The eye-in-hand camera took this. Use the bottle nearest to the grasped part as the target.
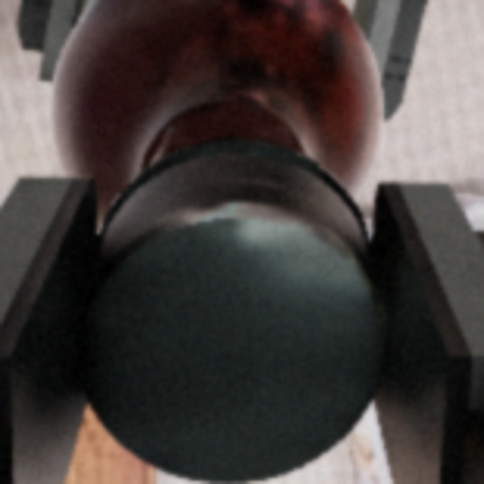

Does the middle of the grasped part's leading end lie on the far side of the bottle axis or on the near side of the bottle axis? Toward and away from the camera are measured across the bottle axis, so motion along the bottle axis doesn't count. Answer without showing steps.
near side
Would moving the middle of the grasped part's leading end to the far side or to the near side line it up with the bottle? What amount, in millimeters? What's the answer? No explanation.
3.5 mm to the far side
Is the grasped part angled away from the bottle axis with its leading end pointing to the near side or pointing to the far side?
near side
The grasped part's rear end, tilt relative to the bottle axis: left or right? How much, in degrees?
2 degrees left
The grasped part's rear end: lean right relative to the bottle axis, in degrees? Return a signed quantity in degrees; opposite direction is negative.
-2
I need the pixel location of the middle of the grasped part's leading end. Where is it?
x=234, y=268
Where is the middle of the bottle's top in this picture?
x=228, y=209
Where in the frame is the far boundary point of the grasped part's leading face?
x=242, y=388
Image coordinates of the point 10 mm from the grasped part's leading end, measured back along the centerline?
x=234, y=315
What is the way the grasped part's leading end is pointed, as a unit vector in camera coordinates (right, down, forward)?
[-0.10, -0.28, 0.96]
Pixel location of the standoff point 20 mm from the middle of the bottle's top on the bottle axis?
x=231, y=263
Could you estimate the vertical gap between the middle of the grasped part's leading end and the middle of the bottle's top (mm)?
30.6
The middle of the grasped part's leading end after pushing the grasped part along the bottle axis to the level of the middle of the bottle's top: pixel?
x=229, y=184
